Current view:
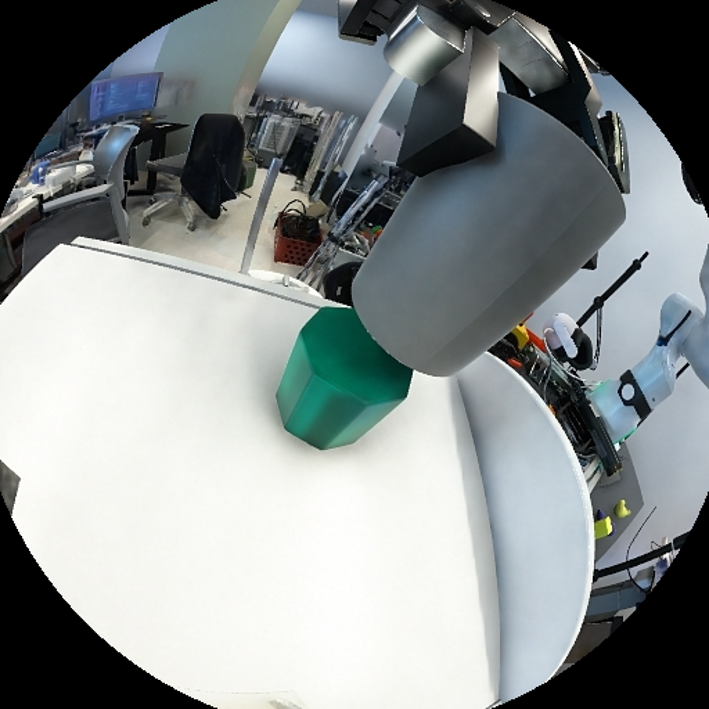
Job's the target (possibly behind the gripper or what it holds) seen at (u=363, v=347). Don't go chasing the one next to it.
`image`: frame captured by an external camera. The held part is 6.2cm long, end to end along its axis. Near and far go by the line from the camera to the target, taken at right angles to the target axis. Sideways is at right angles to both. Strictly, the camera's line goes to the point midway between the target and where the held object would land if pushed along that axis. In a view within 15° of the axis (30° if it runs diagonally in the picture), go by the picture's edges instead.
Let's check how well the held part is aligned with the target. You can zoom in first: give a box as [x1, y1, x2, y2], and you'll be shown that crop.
[260, 170, 630, 540]
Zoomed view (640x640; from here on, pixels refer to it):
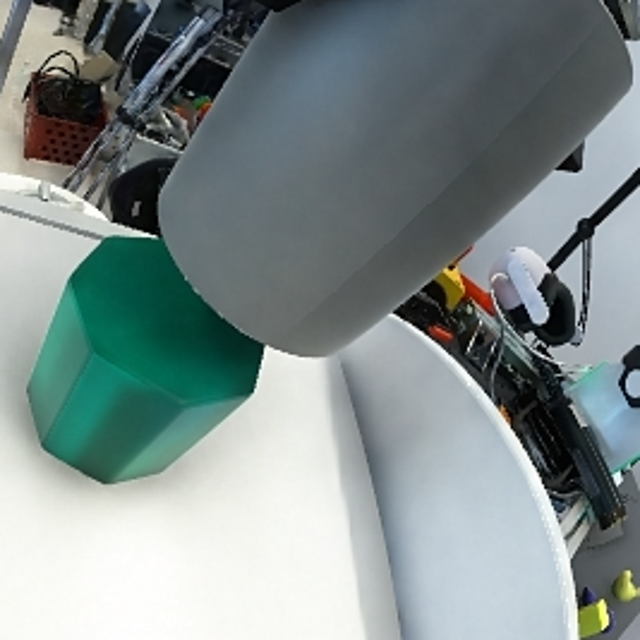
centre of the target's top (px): (178, 307)
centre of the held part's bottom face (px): (265, 254)
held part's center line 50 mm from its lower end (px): (460, 27)
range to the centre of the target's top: 8.3 cm
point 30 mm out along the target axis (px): (266, 179)
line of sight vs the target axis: 49°
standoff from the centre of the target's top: 15.2 mm
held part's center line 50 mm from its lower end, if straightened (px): (443, 16)
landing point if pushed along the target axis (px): (223, 307)
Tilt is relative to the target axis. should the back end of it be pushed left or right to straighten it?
left
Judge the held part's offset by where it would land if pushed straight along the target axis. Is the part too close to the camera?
No.
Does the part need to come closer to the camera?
Yes.
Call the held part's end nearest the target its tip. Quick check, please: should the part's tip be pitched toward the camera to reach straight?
Yes
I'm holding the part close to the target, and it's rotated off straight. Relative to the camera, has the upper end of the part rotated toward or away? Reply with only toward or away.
toward
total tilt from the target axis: 4°
